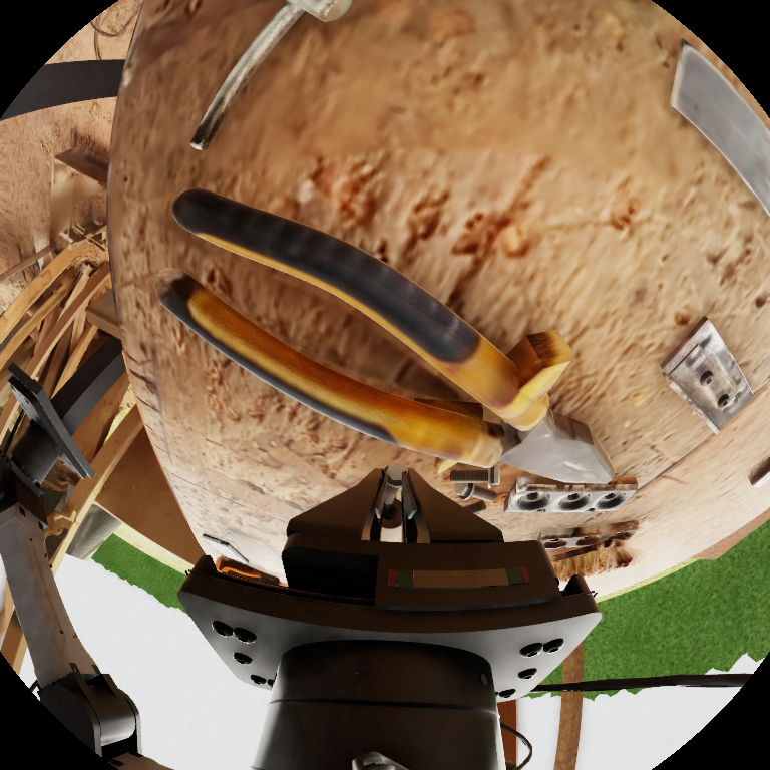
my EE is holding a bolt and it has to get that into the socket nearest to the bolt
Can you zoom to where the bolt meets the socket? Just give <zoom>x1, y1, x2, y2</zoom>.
<zoom>300, 450, 410, 560</zoom>
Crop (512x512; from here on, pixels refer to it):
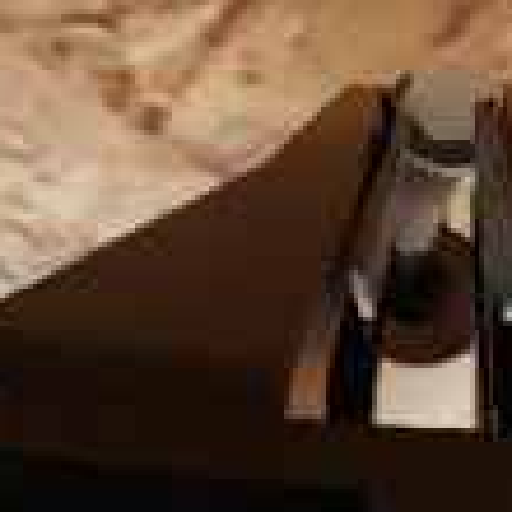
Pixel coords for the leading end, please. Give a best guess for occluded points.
(406, 231)
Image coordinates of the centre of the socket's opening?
(415, 289)
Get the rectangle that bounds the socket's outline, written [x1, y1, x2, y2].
[378, 257, 451, 323]
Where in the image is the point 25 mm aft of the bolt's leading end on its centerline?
(454, 97)
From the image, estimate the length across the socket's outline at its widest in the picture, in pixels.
74 px
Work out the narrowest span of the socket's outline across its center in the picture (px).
65 px
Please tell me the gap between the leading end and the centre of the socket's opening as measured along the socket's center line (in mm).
3.3 mm
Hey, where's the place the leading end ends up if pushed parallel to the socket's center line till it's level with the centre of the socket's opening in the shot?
(402, 243)
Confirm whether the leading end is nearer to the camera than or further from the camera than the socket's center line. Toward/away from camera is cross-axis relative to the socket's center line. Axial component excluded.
Further
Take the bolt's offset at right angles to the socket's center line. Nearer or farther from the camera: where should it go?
nearer
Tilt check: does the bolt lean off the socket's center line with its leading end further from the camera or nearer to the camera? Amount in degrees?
Nearer, 8°
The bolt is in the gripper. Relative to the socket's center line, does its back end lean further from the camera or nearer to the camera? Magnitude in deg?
Further, 8°
